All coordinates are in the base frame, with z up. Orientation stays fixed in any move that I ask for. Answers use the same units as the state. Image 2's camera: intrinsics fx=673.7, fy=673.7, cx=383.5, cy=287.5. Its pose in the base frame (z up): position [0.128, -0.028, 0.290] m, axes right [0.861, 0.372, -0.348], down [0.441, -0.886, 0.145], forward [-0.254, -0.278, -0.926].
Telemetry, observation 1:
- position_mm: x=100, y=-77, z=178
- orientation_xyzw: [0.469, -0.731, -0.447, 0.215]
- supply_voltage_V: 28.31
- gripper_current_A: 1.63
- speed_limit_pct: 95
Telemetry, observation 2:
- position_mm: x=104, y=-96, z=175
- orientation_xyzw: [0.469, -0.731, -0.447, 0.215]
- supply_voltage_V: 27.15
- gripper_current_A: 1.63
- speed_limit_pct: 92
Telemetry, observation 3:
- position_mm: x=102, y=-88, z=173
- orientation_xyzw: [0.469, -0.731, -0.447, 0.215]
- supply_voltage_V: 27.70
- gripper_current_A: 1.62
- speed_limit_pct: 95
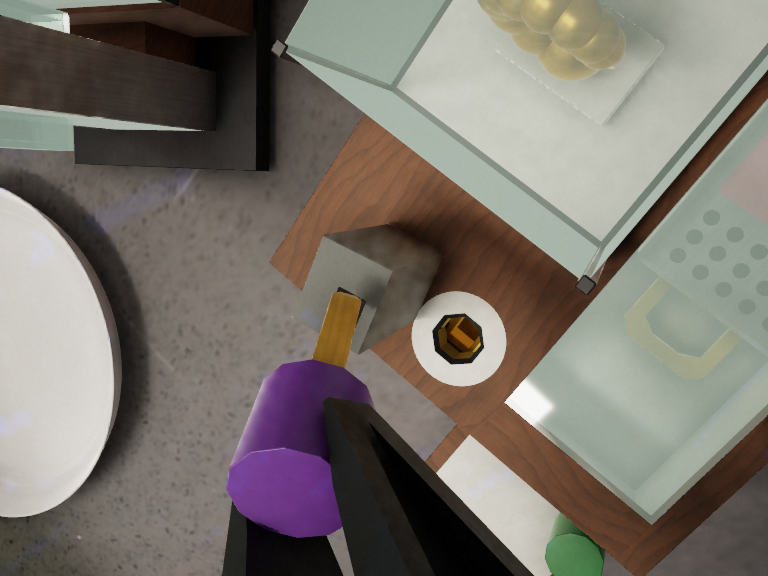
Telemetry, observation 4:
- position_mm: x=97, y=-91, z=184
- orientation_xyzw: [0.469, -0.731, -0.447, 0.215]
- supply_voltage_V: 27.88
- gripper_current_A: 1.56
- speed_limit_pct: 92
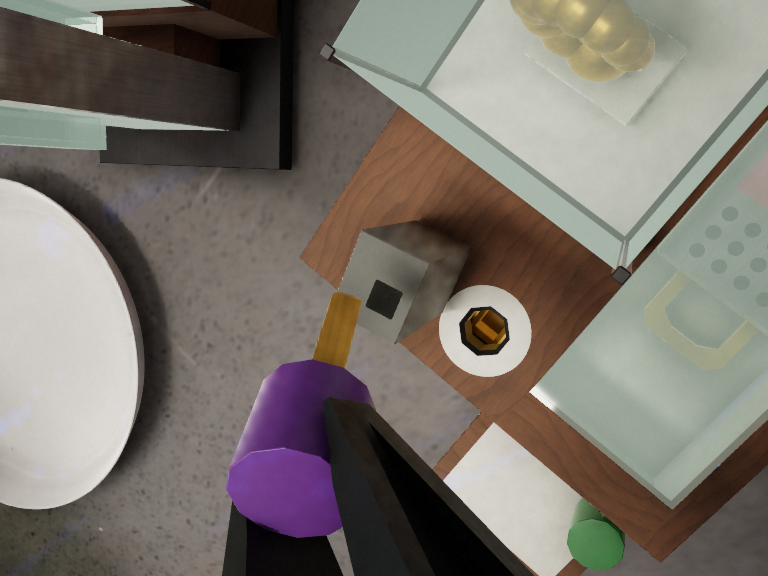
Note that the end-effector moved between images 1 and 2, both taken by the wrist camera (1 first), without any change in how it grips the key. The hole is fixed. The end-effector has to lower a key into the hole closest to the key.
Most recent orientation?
[0.469, -0.731, -0.447, 0.215]
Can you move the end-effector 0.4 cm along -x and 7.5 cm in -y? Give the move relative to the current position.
x=-4, y=-75, z=0
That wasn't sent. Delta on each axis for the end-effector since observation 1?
x=-3, y=-14, z=6
